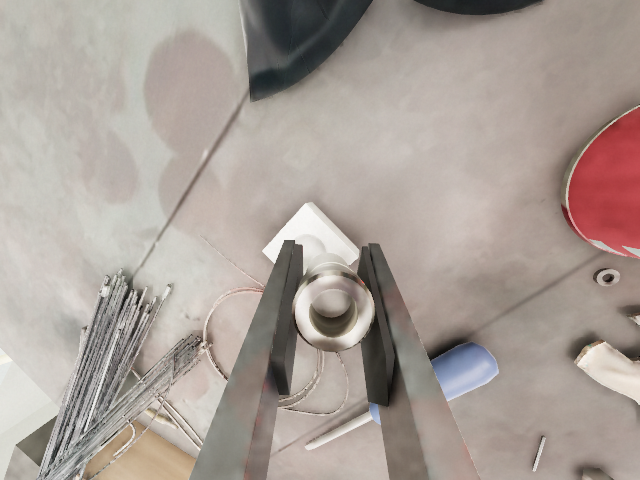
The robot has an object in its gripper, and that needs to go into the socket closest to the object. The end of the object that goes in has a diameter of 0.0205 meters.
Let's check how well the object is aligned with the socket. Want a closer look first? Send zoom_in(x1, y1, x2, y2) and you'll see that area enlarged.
zoom_in(250, 210, 420, 380)
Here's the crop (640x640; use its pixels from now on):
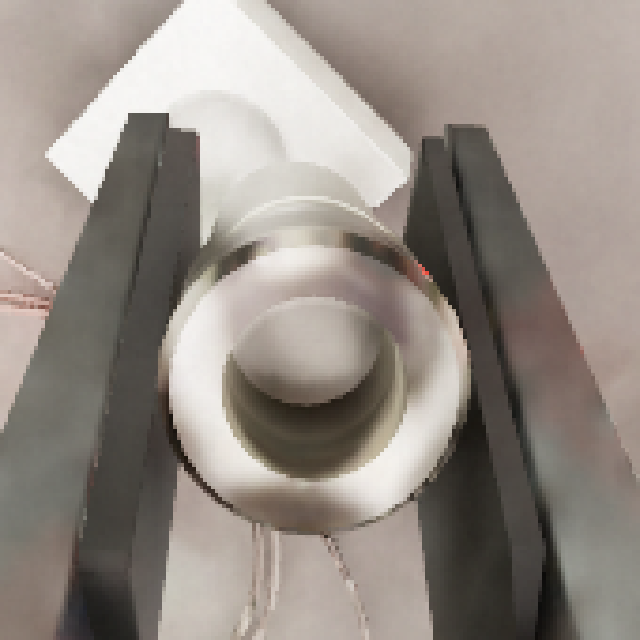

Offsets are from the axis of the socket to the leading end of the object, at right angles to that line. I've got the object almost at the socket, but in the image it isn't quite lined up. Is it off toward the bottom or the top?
bottom

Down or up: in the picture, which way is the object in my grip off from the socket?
down

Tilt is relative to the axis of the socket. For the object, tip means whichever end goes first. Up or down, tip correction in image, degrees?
Up 9.7°

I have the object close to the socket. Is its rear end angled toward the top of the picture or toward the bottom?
Top

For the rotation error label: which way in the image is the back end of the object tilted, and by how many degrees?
Right, 12.3°

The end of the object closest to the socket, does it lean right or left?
It leans left.
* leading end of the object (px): (293, 241)
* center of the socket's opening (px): (215, 162)
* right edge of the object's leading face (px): (375, 244)
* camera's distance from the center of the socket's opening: 12.2 cm
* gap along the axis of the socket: 23 mm
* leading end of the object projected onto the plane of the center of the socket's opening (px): (320, 185)
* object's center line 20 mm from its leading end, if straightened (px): (258, 316)
